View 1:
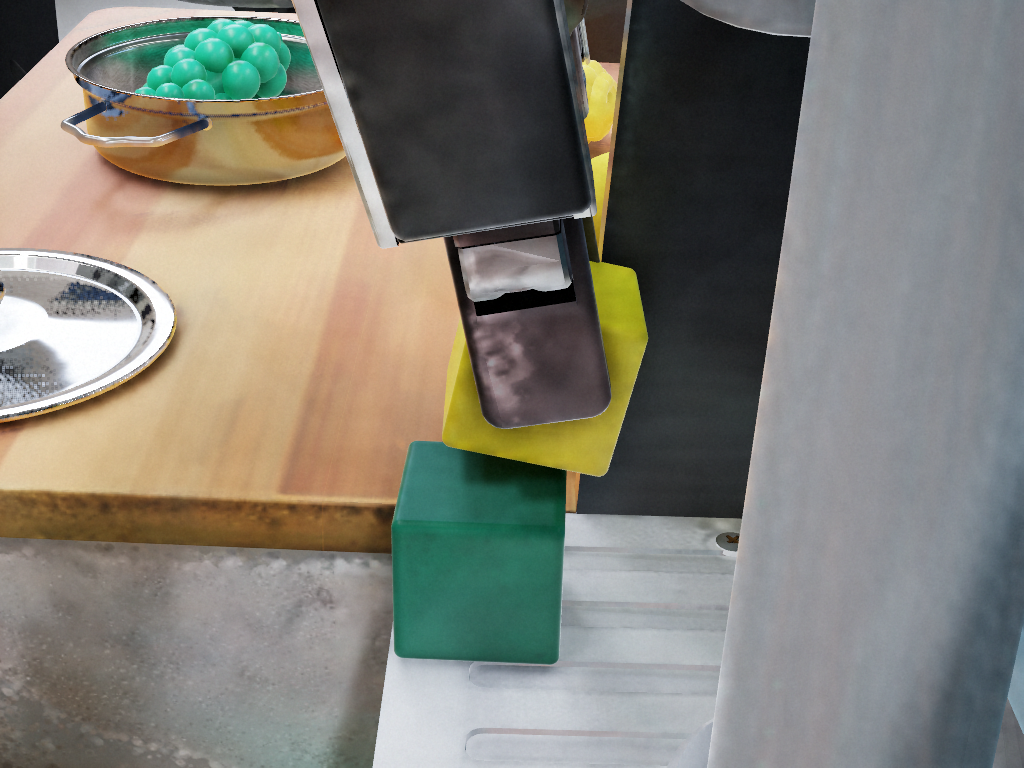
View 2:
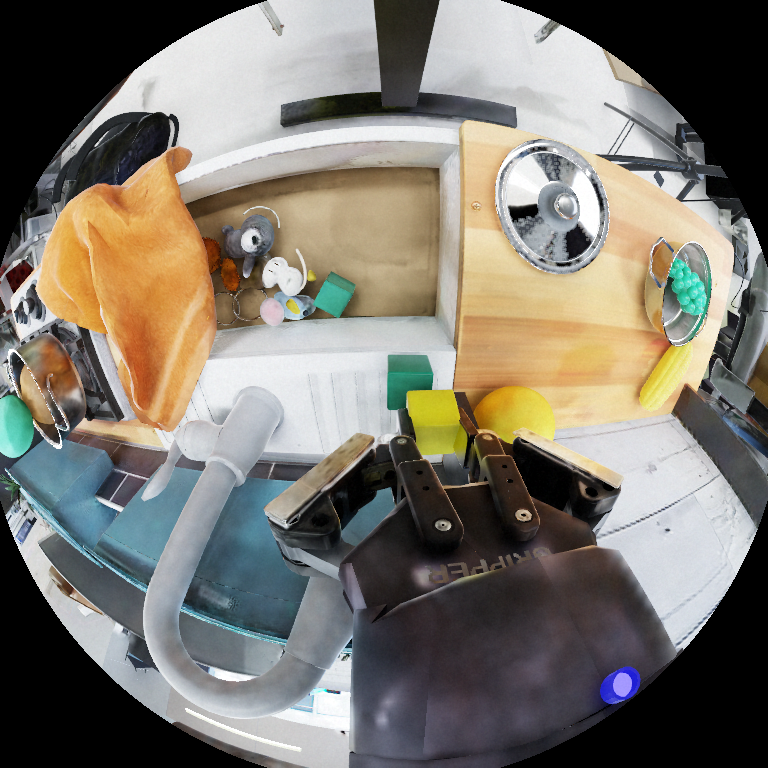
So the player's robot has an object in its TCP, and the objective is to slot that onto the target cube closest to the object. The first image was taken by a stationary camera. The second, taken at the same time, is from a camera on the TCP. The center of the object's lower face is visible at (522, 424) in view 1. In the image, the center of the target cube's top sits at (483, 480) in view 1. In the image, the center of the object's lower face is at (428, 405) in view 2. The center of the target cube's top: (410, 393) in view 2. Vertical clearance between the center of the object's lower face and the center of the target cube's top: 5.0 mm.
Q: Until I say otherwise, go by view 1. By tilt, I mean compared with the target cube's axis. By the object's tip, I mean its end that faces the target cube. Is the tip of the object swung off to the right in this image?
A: No.

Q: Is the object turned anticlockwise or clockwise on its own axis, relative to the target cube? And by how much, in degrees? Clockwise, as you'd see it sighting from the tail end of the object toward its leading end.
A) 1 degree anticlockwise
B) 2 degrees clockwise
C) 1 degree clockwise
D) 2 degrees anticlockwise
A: D

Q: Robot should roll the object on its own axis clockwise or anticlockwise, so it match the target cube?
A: clockwise

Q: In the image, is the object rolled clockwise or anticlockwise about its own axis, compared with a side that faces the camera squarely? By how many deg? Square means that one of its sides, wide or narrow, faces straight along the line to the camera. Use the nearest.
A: Anticlockwise, 7 degrees

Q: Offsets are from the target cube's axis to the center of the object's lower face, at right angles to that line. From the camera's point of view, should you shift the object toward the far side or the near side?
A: The near side

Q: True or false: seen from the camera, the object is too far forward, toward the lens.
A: False

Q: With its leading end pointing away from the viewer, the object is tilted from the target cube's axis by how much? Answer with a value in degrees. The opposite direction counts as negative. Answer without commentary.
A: -1

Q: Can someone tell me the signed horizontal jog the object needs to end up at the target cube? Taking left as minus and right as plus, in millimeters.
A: -6.5 mm

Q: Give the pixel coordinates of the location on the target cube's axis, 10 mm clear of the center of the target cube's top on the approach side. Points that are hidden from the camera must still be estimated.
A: (485, 431)

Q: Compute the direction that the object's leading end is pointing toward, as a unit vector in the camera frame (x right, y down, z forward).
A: [-0.22, 0.87, 0.45]

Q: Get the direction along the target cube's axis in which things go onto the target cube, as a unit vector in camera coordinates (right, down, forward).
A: [-0.04, 0.88, 0.47]

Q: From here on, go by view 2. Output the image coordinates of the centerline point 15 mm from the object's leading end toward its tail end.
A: (431, 423)

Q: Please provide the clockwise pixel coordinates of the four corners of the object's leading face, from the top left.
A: (406, 389), (453, 388), (447, 419), (405, 421)

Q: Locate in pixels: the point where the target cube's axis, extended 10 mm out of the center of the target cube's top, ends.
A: (411, 402)

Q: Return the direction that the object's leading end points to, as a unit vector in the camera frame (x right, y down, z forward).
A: [-0.01, -0.67, 0.75]

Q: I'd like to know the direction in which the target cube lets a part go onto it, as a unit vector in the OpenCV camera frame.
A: [0.01, -0.52, 0.85]

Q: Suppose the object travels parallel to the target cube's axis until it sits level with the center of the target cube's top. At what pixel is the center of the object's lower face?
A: (427, 401)

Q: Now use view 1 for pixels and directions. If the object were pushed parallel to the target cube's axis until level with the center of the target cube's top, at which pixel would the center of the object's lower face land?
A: (521, 448)

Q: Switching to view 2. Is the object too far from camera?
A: Yes

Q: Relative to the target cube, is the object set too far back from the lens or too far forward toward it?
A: Too far back from the lens, 8.7 mm.
